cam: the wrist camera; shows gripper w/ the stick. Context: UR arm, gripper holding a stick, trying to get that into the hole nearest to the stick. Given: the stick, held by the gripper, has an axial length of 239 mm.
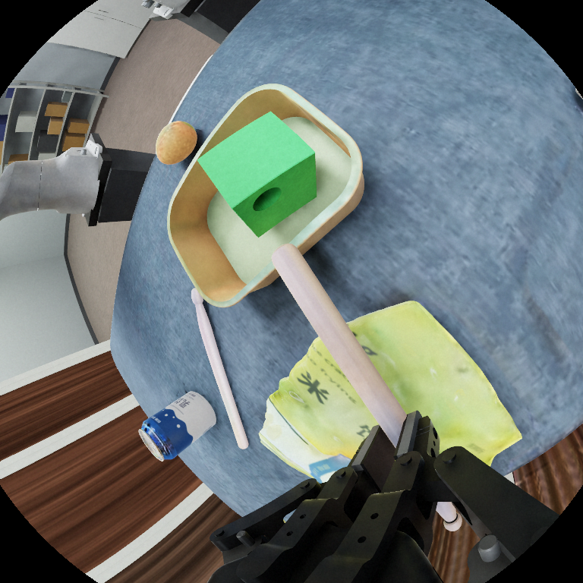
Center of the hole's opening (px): (267, 199)
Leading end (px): (280, 249)
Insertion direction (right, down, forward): [-0.58, -0.81, 0.11]
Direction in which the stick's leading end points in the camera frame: [-0.54, -0.82, 0.17]
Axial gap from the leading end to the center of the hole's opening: 34 mm
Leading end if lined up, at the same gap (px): (300, 241)
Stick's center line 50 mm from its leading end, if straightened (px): (337, 327)
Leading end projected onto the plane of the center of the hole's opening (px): (246, 203)
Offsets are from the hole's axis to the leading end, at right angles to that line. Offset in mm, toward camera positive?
12 mm
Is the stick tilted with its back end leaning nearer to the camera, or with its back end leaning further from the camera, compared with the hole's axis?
Nearer
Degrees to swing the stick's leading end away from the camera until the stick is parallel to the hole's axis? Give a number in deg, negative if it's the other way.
-4
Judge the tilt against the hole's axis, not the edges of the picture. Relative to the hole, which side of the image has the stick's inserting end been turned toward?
Right
